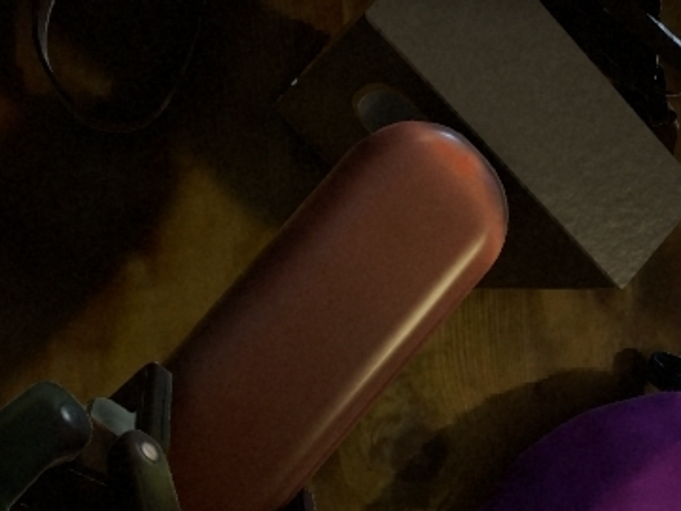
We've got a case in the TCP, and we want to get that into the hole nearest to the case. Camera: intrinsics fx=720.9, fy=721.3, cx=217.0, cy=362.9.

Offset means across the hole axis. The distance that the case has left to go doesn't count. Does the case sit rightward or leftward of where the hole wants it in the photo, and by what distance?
Rightward, 8.5 mm

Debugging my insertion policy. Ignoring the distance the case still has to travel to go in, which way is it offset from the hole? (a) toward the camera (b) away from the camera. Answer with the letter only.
a
